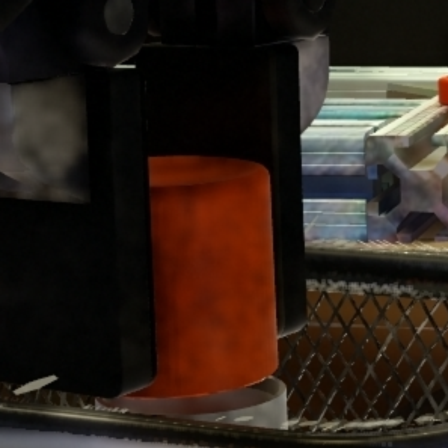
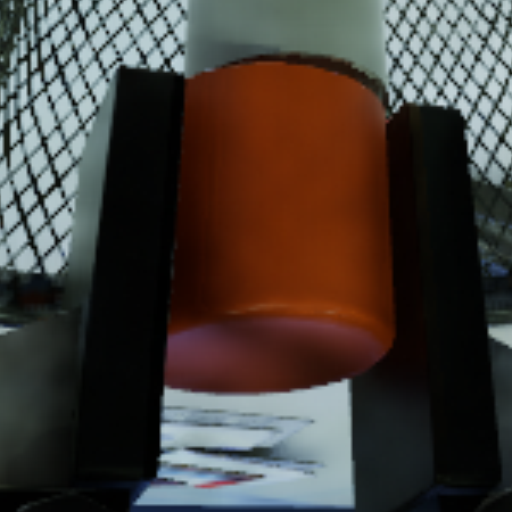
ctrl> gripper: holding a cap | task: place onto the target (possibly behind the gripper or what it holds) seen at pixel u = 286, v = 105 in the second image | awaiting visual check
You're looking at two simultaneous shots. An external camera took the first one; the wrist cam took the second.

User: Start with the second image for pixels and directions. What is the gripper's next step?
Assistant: Move the cap 2 mm right and 2 mm farther from the camera. Then guide it straight on.
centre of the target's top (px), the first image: (190, 390)
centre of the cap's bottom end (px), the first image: (168, 370)
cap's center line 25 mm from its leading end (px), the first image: (158, 172)
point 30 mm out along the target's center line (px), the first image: (180, 153)
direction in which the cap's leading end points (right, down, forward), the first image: [0.03, 0.98, 0.18]
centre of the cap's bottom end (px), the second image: (264, 122)
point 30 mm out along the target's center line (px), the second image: (287, 380)
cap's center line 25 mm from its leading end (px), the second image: (260, 355)
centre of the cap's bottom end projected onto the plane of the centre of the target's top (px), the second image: (264, 97)
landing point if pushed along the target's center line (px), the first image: (169, 394)
